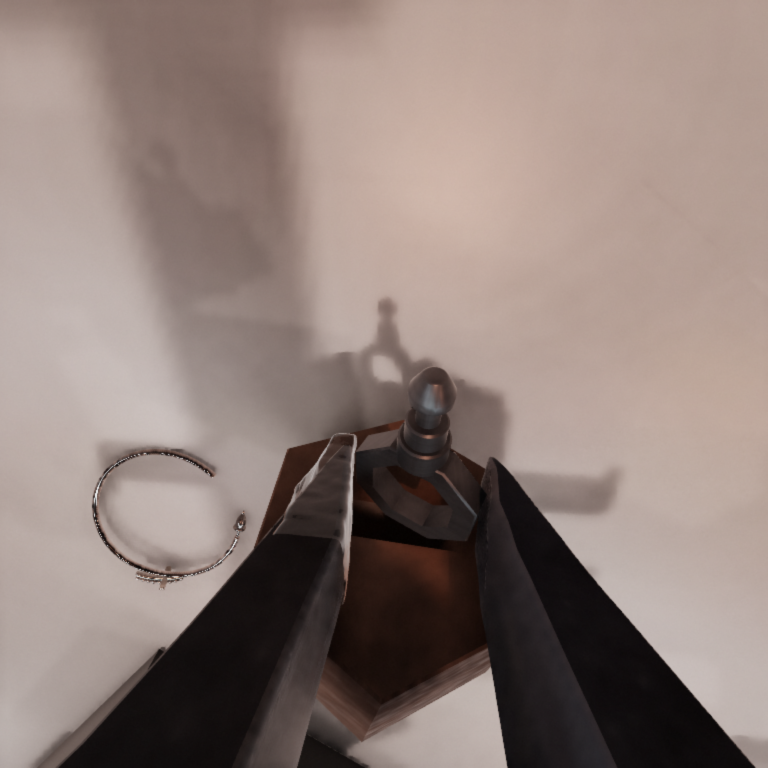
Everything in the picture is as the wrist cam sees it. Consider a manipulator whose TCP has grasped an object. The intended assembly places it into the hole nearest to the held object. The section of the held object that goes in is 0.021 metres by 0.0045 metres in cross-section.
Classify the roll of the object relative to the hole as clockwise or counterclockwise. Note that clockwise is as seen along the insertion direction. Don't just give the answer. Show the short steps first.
Across its leading end, its midline runs from x=383, y=501 to x=440, y=533
Matched to the hole, that would run from x=379, y=513 to x=444, y=520
So it's rolled about 25° clockwise
Final answer: Clockwise
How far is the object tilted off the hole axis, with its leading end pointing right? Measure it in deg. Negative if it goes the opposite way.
4
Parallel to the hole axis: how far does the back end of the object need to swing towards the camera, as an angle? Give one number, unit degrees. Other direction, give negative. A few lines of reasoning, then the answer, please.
If it were straight, the object would be seen about 33° from end-on
It's seen about 27° from end-on
Its back end leans 33 - 27 = 6° towards the camera, so its leading end points away from the camera
Final answer: -6
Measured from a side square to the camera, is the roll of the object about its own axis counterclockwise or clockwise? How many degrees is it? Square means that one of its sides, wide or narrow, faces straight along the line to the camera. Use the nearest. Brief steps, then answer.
Across its leading end, its midline runs from x=383, y=501 to x=440, y=533
Square to the camera, that would run from x=379, y=510 to x=443, y=523
So it's rolled about 19° clockwise
Final answer: Clockwise, 19°
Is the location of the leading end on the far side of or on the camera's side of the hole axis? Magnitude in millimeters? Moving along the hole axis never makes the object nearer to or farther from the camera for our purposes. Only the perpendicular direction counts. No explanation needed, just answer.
Camera's side, 2.3 mm
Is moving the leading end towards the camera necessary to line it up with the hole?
No
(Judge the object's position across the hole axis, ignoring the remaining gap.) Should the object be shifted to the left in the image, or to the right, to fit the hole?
It should be shifted to the left.
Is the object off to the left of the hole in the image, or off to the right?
It's off to the right.
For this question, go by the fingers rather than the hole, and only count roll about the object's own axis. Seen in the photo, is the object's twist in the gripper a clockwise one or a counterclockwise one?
It's a clockwise twist.
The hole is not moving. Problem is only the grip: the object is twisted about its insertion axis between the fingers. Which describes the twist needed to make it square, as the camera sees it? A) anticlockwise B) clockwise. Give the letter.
A
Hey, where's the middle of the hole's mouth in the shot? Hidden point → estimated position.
x=395, y=523
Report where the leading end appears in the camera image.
x=411, y=516
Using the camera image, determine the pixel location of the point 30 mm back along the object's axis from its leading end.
x=429, y=409
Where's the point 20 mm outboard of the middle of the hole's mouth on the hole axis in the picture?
x=413, y=459
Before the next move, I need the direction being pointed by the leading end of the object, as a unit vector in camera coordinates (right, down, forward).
[-0.03, 0.69, 0.72]
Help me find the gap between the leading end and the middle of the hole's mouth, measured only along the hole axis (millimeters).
7.5 mm
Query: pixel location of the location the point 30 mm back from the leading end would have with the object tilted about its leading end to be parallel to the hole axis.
x=451, y=396
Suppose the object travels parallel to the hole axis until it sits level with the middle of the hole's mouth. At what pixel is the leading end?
x=404, y=537
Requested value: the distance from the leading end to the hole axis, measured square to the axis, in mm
3.4 mm
